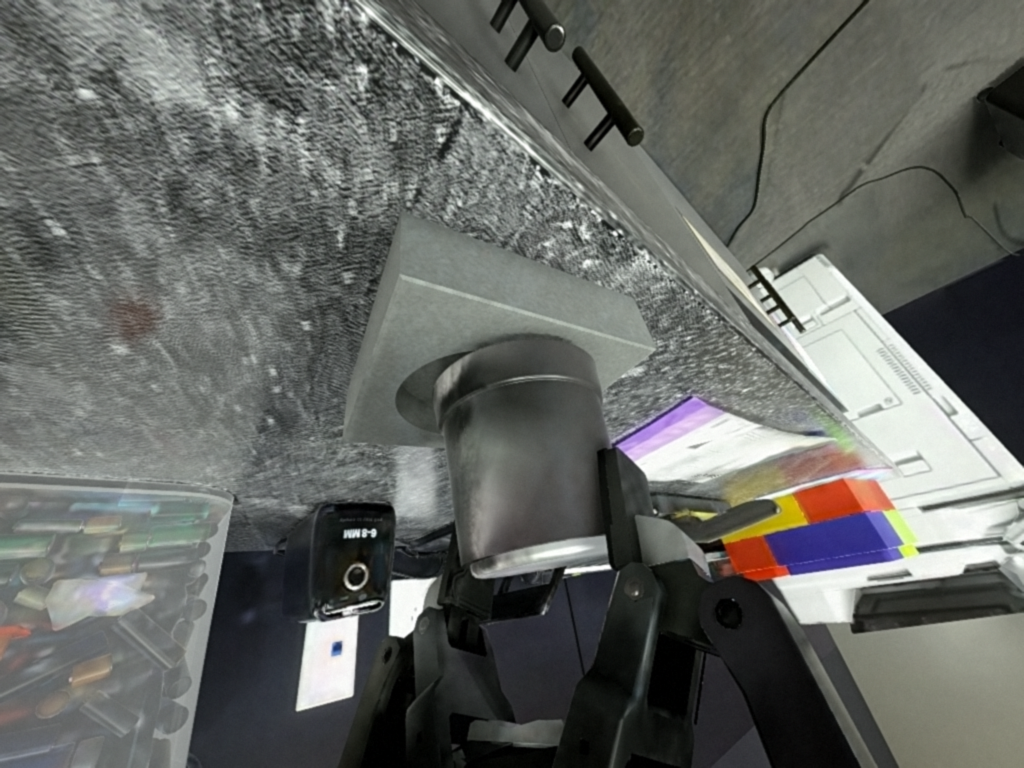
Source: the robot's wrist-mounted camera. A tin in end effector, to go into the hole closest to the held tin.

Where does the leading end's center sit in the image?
[515, 389]
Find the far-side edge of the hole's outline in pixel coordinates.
[487, 433]
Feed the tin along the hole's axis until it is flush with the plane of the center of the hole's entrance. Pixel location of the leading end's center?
[514, 383]
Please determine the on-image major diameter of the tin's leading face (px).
167 px
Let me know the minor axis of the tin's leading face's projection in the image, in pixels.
84 px
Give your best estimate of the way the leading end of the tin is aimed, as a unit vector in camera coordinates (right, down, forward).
[-0.15, -0.85, 0.51]
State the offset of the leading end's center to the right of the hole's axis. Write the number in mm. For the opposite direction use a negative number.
17
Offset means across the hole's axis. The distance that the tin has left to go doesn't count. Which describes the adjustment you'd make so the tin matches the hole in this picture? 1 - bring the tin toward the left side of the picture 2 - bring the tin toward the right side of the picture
1
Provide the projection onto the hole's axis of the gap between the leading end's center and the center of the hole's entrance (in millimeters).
3 mm
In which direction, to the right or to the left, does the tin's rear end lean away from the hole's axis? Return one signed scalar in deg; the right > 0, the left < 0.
0.4
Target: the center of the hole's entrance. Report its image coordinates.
[480, 400]
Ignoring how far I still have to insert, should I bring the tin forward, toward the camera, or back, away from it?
I should bring it back.
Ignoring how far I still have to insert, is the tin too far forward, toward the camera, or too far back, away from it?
It's too far forward.
